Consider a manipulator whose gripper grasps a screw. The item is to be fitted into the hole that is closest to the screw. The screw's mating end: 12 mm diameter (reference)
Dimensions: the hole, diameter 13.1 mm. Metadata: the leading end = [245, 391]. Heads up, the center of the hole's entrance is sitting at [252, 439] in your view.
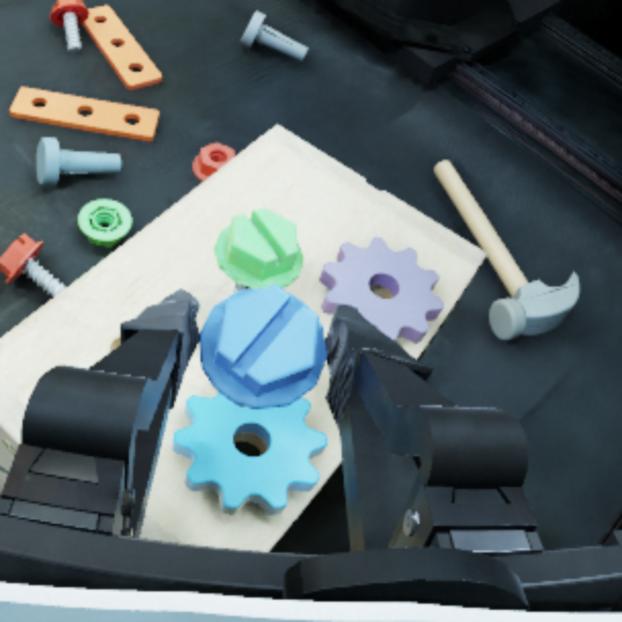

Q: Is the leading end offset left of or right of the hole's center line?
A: left
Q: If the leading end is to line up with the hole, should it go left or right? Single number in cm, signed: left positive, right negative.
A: -0.78
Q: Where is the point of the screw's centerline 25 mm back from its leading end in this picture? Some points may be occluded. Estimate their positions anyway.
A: [254, 370]
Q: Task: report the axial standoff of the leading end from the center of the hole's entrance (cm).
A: 2.87
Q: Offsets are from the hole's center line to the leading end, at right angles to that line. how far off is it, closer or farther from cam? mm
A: farther, 1.9 mm
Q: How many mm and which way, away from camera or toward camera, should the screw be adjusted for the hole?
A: 1.9 mm toward the camera.
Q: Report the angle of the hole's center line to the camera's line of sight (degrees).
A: 25
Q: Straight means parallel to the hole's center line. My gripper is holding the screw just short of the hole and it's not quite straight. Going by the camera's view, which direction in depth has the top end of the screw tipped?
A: Toward the camera
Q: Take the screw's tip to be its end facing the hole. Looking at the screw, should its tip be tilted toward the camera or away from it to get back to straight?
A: toward
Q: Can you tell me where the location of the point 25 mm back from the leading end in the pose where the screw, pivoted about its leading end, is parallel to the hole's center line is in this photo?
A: [258, 353]
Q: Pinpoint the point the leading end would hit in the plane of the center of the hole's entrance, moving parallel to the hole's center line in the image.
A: [232, 427]
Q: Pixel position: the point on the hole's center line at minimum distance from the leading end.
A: [266, 404]
